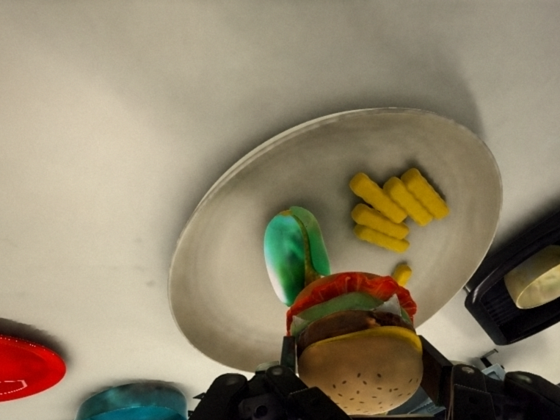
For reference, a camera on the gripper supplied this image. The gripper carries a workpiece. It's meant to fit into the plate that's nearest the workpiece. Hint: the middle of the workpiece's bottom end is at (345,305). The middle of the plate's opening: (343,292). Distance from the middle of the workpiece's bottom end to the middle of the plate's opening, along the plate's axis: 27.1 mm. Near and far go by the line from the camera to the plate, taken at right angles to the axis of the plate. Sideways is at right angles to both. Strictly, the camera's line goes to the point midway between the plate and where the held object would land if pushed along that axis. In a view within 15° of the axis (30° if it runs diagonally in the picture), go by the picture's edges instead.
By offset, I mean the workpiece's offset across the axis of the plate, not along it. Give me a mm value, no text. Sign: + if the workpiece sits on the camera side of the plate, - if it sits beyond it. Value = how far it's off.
22.8
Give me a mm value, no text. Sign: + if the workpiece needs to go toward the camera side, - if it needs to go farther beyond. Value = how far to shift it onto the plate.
-22.8
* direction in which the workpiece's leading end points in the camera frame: [-0.01, -0.75, 0.66]
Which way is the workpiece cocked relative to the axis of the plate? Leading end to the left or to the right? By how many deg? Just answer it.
14° right
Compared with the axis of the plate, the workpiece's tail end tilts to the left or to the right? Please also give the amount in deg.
14° left
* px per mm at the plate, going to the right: 1.3
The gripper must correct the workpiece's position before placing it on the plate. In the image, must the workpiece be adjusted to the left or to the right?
To the right
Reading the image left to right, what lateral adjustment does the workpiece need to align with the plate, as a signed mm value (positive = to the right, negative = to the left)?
+3.3 mm
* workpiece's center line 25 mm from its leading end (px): (350,340)
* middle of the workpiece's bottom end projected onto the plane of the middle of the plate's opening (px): (331,277)
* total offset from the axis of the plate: 23.0 mm
